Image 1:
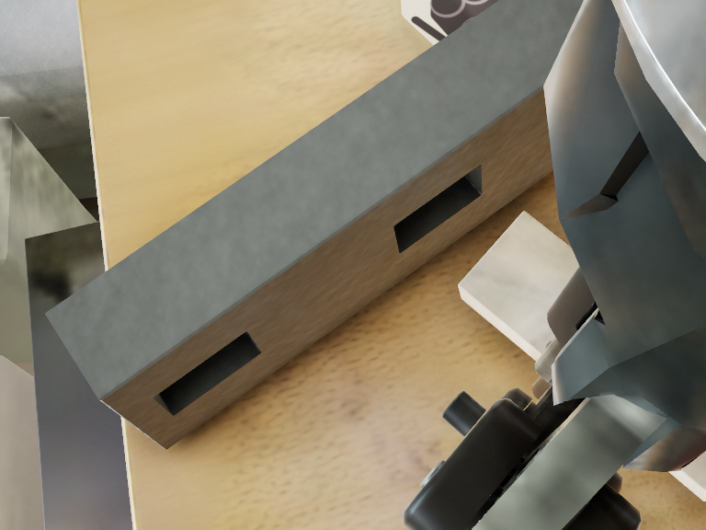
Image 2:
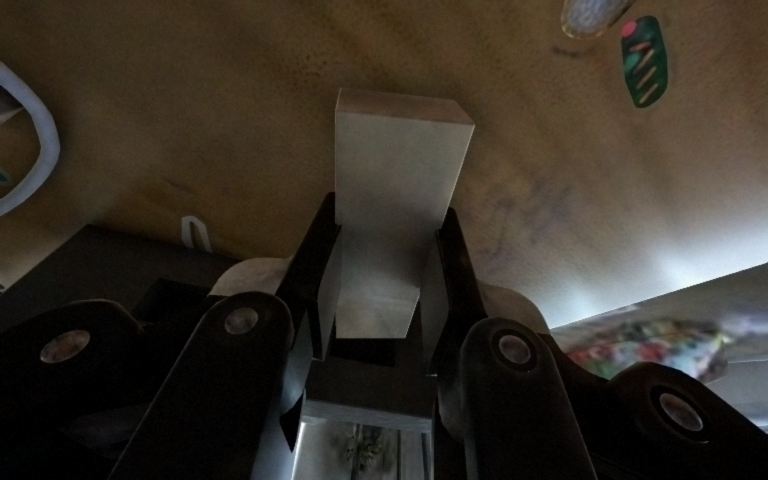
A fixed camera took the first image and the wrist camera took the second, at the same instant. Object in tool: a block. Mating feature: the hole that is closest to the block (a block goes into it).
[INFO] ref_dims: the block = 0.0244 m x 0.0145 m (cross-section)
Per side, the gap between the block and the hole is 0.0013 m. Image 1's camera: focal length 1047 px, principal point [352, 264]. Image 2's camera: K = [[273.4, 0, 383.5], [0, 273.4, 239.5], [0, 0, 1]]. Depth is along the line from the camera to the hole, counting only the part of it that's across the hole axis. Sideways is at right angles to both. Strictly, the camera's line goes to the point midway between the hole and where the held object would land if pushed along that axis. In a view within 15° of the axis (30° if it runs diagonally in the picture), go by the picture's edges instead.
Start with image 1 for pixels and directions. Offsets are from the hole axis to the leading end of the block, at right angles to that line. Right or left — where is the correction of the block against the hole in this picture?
Left

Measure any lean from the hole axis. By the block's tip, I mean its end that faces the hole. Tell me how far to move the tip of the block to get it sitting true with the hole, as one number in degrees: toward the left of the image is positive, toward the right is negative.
-10°

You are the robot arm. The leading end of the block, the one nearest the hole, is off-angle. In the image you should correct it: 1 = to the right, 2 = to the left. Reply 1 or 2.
1

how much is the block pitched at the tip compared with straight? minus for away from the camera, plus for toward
+7°

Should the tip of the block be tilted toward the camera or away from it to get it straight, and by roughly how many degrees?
Away from the camera, 7°

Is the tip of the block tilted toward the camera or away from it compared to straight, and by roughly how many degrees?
Toward the camera, 7°
